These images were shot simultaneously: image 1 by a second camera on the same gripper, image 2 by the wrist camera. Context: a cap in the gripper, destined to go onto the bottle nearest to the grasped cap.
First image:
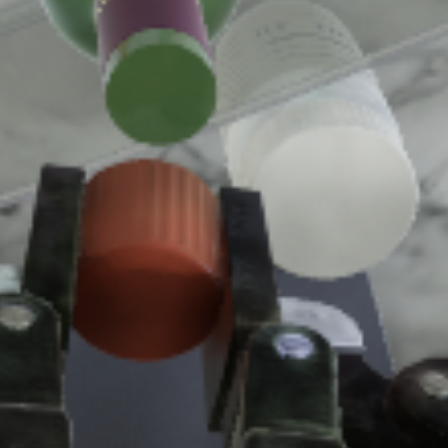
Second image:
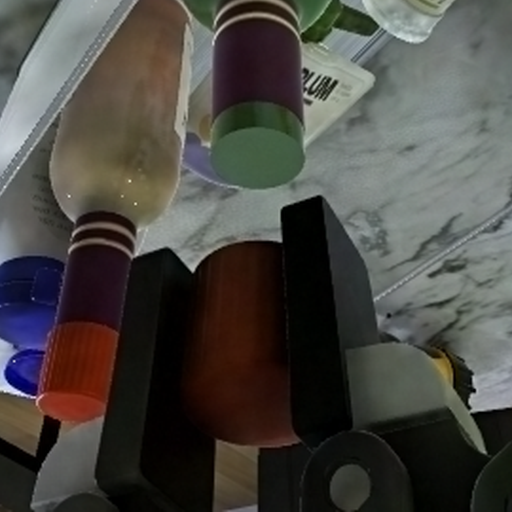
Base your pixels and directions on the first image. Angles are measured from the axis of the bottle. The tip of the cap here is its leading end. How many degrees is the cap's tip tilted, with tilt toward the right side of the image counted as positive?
5°
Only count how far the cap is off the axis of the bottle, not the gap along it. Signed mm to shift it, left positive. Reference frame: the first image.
-5.5 mm
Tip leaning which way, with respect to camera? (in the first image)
Toward the camera.
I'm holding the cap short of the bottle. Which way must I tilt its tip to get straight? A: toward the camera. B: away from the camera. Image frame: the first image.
B
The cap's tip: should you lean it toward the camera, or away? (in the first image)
away
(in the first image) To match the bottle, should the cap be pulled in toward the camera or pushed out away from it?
Pulled in
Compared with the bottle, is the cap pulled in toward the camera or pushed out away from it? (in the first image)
Pushed out
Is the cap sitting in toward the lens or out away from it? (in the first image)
out
